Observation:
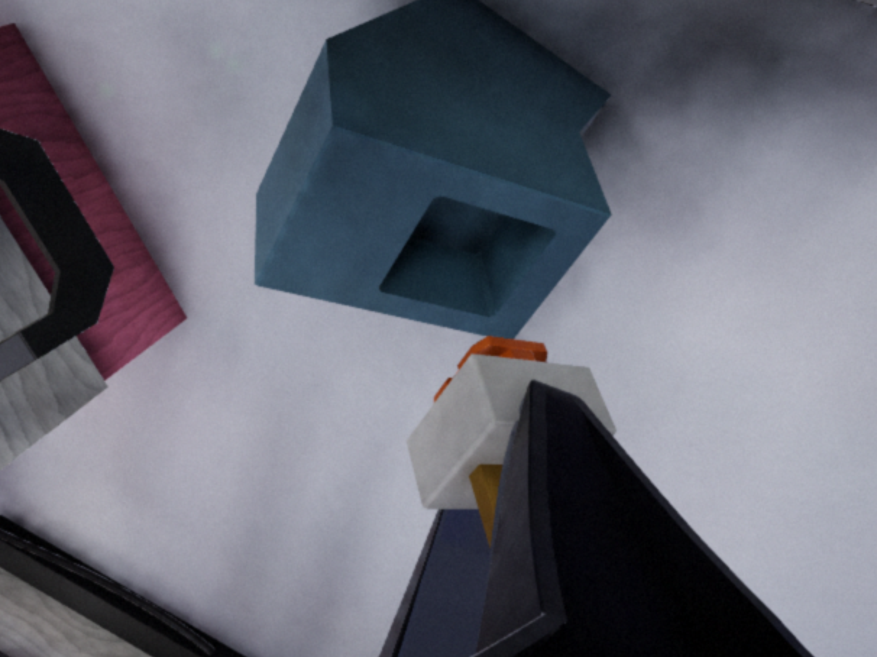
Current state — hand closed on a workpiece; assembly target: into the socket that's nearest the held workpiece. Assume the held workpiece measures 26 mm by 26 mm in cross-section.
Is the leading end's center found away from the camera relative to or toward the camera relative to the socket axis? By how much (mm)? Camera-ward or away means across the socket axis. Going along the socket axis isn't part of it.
away, 6.8 mm

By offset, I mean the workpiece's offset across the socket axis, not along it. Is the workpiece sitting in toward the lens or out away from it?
out

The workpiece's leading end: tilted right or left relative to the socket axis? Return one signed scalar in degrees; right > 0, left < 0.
-6

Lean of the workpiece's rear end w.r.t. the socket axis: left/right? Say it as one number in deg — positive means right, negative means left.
6

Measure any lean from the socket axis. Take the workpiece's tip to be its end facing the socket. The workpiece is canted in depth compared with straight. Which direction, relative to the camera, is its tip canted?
Toward the camera

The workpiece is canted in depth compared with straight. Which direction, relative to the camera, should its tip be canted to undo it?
Away from the camera
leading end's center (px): [487, 373]
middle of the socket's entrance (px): [466, 261]
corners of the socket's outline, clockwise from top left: [435, 194], [558, 231], [493, 318], [376, 290]
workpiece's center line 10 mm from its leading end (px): [502, 418]
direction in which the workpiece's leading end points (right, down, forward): [-0.28, -0.72, 0.63]
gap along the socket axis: 22.9 mm
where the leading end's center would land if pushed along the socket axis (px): [469, 284]
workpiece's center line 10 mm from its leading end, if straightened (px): [497, 418]
